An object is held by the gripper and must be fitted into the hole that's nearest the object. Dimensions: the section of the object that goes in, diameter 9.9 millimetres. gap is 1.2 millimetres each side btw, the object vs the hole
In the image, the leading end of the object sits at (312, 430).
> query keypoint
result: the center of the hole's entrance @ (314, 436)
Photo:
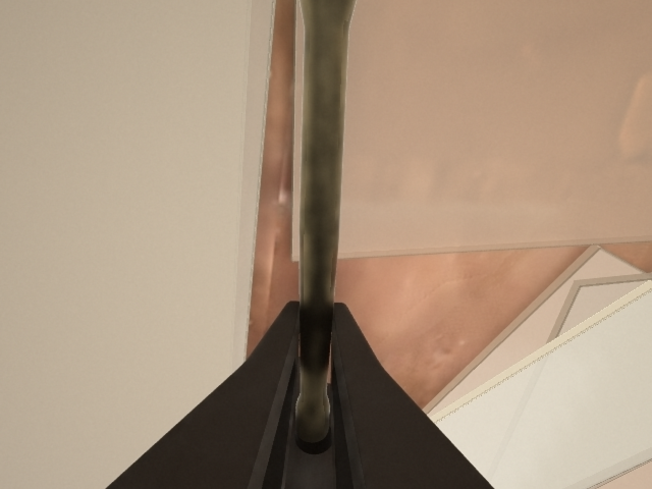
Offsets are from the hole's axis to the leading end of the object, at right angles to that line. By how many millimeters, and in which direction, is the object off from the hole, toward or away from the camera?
2 mm toward the camera
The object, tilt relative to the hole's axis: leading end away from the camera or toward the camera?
toward
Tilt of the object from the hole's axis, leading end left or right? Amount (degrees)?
right, 2°
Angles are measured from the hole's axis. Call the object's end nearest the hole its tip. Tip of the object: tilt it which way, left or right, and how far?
2° to the left
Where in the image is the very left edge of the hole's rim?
(294, 434)
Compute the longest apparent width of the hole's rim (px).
39 px
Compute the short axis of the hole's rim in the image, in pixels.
36 px
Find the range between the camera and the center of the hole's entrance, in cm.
13.7 cm
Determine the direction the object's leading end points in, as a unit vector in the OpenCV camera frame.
[-0.04, 0.93, 0.37]
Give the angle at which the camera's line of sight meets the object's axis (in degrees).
43°
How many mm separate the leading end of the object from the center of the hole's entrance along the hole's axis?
5 mm
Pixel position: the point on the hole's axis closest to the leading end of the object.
(314, 425)
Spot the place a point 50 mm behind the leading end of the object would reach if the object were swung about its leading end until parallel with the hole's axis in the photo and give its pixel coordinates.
(323, 296)
